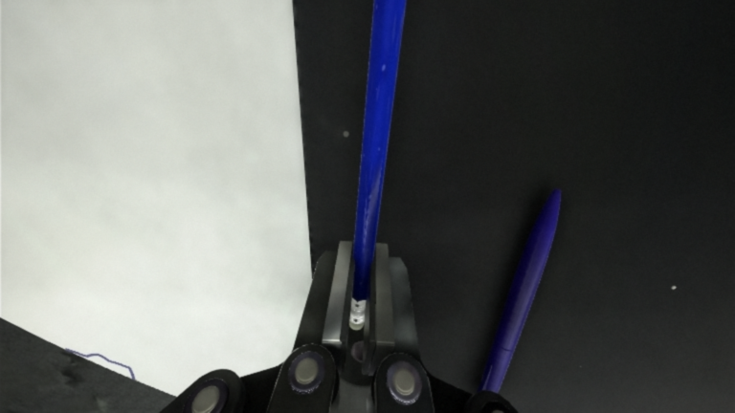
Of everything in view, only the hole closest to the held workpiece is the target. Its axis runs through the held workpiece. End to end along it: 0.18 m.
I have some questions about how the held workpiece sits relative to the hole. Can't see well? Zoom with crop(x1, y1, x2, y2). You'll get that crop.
crop(310, 260, 430, 380)
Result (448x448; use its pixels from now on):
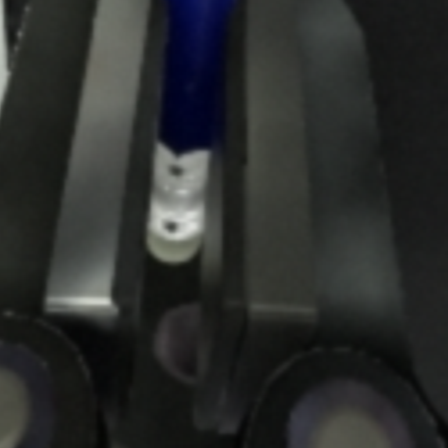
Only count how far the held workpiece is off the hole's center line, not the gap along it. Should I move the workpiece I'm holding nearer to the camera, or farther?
I should move it nearer.
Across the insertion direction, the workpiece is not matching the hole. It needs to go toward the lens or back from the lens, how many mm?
Toward the lens, 3.3 mm.
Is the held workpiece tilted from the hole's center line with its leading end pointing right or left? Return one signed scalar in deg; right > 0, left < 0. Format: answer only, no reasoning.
-1
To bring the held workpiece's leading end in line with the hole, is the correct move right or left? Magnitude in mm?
right, 3.6 mm
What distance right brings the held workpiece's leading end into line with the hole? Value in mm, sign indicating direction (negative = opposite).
+3.6
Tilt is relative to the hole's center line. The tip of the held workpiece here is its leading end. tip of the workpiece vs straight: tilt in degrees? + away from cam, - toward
+6°
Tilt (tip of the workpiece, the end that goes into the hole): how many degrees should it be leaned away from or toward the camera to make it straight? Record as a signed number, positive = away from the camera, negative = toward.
-6°
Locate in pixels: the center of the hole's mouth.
[198, 341]
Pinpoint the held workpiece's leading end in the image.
[172, 248]
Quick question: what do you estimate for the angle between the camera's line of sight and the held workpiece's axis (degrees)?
38°
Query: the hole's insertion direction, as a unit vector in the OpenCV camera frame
[-0.07, 0.95, 0.31]
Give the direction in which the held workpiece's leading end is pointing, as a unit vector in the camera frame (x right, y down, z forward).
[-0.09, 0.91, 0.41]
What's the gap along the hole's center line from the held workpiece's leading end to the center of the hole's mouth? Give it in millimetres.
8.9 mm
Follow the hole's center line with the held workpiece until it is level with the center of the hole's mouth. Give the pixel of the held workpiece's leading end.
[167, 311]
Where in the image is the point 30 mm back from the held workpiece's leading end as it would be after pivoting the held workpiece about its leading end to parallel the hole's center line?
[190, 5]
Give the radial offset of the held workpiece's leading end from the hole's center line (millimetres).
4.9 mm
